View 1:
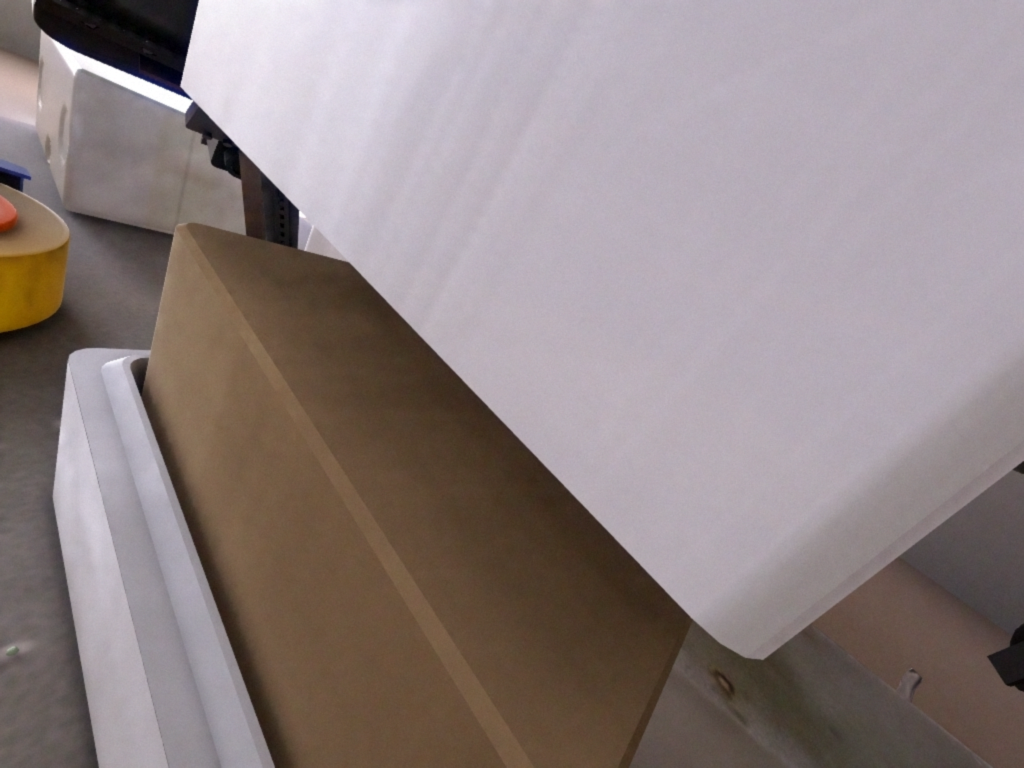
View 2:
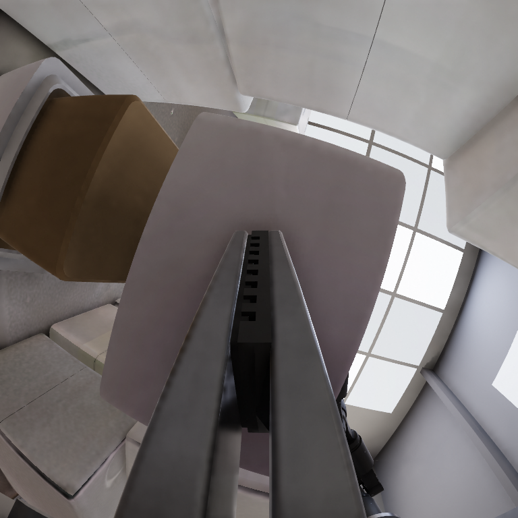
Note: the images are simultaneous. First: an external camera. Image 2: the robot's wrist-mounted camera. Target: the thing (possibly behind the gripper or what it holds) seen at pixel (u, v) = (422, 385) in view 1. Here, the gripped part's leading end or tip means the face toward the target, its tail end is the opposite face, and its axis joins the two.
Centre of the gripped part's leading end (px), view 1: (474, 275)
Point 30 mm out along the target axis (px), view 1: (466, 301)
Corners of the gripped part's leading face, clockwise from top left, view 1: (174, 80), (427, 207), (784, 477), (766, 695)
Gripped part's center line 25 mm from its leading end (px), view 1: (511, 207)
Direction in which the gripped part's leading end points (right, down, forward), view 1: [-0.51, 0.79, 0.34]
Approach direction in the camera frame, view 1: [-0.49, 0.79, 0.36]
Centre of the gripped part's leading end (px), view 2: (217, 273)
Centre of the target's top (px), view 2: (178, 227)
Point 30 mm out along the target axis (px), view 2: (218, 240)
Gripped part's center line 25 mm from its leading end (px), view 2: (249, 285)
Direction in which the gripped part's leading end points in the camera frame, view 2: [-0.93, -0.34, 0.12]
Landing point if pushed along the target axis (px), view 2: (179, 259)
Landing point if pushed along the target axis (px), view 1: (435, 351)

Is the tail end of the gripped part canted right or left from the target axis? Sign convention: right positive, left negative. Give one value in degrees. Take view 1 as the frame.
1

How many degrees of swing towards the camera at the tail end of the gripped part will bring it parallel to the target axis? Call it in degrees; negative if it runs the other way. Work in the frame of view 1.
1

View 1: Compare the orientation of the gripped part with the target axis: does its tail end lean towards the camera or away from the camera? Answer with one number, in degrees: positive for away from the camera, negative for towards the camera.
1

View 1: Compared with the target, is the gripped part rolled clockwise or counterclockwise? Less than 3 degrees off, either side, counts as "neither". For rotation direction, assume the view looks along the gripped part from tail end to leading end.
neither

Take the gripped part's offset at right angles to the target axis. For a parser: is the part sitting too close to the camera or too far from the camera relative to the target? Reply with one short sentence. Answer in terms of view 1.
It is too far from the camera.

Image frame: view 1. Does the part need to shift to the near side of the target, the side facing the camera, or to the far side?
near

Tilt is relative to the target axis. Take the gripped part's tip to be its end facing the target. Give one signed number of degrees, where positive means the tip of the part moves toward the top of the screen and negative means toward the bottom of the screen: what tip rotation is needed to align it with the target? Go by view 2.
-2

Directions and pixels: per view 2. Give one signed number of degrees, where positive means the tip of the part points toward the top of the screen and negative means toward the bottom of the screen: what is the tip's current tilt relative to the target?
2

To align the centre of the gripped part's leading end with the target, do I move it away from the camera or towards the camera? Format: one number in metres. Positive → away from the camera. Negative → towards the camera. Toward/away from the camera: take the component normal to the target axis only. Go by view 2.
-0.0204
